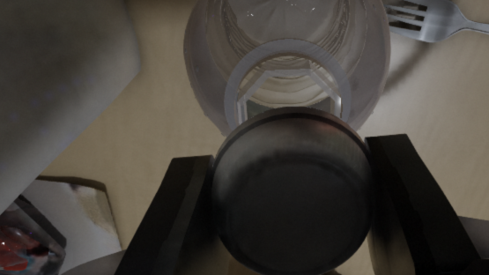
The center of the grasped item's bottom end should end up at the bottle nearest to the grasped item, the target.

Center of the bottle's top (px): [289, 120]
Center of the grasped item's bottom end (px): [292, 186]
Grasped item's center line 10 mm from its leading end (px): [294, 216]
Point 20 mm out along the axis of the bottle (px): [292, 163]
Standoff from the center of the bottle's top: 24 mm
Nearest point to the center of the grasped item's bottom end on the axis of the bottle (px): [293, 174]
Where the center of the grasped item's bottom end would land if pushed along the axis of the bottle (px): [288, 130]
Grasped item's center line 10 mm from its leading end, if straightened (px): [294, 218]
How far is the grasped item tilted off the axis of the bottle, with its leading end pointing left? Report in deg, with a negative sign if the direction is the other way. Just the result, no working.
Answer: 1
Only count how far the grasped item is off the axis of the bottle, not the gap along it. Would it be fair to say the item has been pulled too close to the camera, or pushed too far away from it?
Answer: pushed
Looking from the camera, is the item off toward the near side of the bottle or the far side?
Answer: Far side
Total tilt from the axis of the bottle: 2 degrees
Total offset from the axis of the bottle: 2 mm
